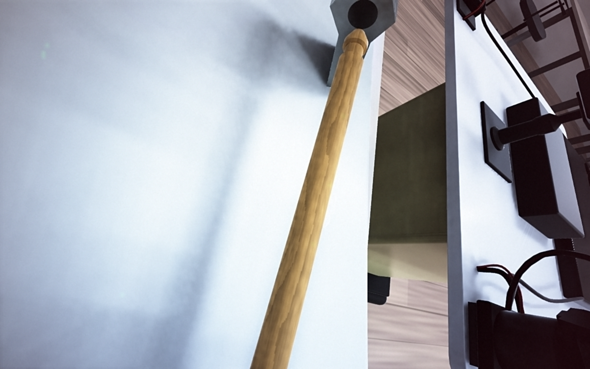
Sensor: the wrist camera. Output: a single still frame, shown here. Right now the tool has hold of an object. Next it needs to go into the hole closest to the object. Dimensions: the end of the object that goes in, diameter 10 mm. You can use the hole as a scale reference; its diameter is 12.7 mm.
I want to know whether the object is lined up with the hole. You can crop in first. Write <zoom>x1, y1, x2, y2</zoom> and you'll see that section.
<zoom>300, 0, 410, 110</zoom>
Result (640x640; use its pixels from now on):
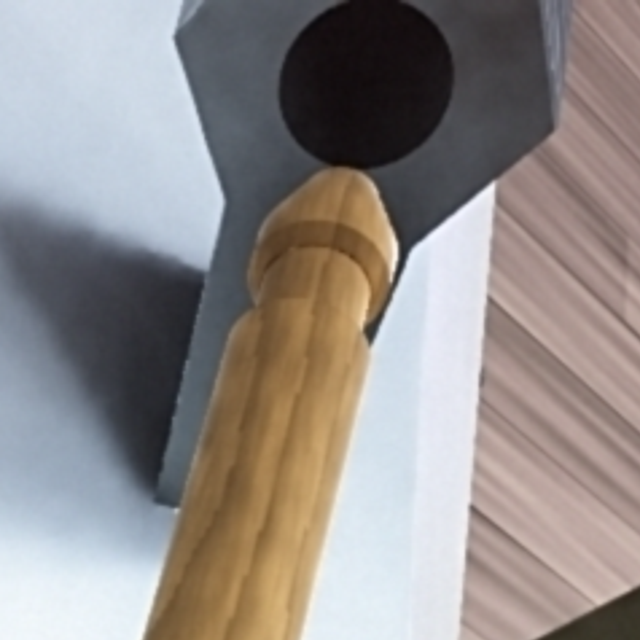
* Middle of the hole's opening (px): [364, 87]
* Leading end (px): [339, 201]
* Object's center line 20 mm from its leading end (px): [281, 418]
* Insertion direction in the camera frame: [0.22, -0.90, 0.38]
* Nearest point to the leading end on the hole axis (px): [345, 187]
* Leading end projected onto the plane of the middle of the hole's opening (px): [358, 102]

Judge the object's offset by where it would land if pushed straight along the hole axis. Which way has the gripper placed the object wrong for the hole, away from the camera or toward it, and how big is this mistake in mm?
Away from the camera, 1.1 mm.

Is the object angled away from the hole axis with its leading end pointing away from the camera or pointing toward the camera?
Toward

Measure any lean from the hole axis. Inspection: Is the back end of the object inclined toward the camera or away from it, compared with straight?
The back end is inclined 4° away from the camera.

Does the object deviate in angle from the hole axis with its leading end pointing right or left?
Right

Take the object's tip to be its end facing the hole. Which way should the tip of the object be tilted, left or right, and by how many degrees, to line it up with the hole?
Left, 3 degrees
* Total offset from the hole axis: 1.1 mm
